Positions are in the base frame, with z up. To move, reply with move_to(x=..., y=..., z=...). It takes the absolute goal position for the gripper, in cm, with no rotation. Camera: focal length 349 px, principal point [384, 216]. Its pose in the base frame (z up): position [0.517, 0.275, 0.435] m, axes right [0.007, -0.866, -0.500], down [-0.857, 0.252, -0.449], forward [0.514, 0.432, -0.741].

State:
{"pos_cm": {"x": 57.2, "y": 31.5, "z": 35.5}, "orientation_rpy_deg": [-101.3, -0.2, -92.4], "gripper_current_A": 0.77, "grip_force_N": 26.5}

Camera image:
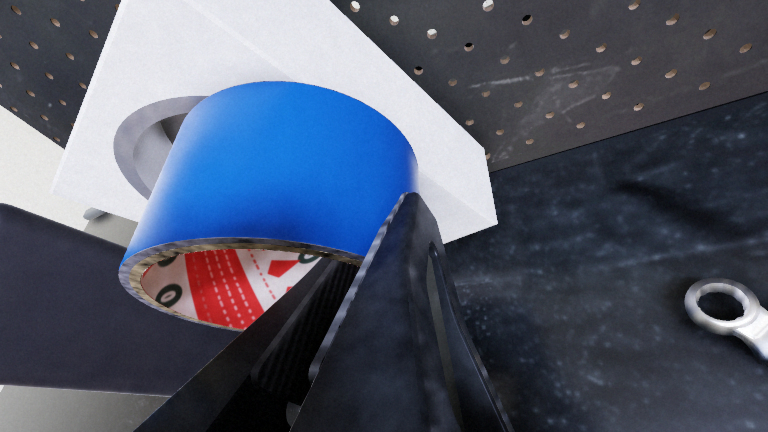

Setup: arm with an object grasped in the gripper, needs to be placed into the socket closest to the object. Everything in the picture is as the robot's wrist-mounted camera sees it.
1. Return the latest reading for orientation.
[-101.3, -0.2, -92.4]
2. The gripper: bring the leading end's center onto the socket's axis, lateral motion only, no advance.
move_to(x=57.2, y=34.1, z=35.5)
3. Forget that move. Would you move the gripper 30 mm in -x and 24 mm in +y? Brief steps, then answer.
Now at {"x": 57.2, "y": 31.5, "z": 35.5}
Move by {"x": -3.0, "y": 2.4, "z": 0.0}
x: 57.2 - 3.0 = 54.2
y: 31.5 + 2.4 = 33.9
z: 35.5 + 0.0 = 35.5
Answer: move_to(x=54.2, y=33.9, z=35.5)
